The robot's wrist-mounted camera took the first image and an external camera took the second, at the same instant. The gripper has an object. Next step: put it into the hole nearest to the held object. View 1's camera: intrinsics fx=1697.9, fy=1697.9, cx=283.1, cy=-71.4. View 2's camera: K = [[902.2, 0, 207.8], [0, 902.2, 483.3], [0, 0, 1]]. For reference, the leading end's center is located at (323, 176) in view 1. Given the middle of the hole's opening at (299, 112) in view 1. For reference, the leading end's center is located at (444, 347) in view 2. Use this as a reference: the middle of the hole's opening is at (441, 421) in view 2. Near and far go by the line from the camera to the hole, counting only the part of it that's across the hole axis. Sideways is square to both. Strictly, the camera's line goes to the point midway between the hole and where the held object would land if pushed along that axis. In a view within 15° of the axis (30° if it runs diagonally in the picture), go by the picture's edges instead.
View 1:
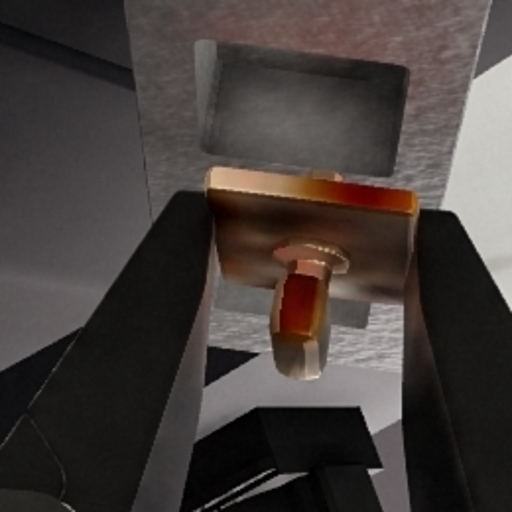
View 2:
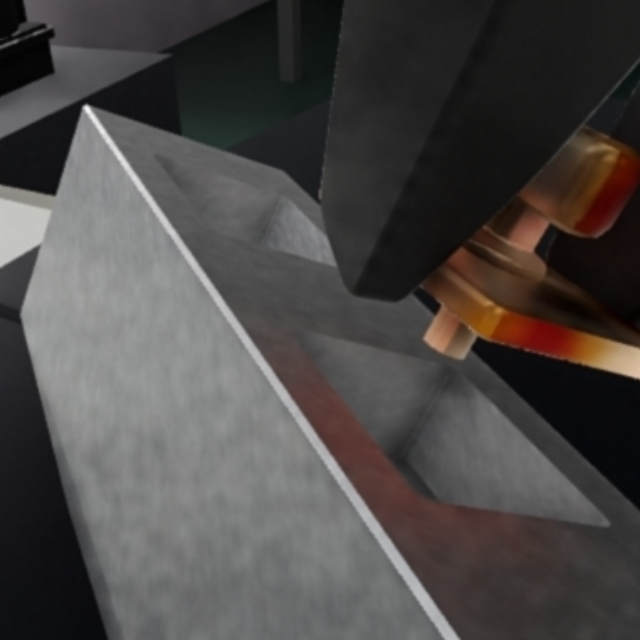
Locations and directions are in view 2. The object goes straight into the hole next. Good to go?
Not yet. Roll the object 3° clockwise, as seen from its rear end. Move the object 2.9 mm right and 1.8 mm farther from the camera. Then slide it straight in.
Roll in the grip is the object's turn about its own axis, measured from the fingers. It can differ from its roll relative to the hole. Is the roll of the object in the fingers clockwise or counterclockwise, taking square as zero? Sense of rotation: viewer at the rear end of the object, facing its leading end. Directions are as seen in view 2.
Counterclockwise
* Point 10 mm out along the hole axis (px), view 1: (285, 203)
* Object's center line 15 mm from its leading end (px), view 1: (301, 320)
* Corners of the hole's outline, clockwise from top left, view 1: (193, 37), (412, 66), (392, 179), (200, 153)
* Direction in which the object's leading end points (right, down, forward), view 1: [0.15, -0.84, 0.53]
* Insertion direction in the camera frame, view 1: [0.14, -0.83, 0.53]
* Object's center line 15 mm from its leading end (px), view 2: (545, 173)
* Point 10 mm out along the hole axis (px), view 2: (501, 320)
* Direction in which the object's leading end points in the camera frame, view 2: [-0.38, 0.79, 0.48]
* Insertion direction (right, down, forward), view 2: [-0.37, 0.79, 0.49]
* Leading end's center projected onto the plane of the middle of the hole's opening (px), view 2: (407, 410)
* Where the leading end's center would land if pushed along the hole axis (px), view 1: (331, 120)
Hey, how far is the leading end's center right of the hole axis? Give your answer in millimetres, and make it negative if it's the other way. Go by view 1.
3.4
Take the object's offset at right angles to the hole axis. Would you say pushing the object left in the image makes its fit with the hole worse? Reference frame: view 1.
No
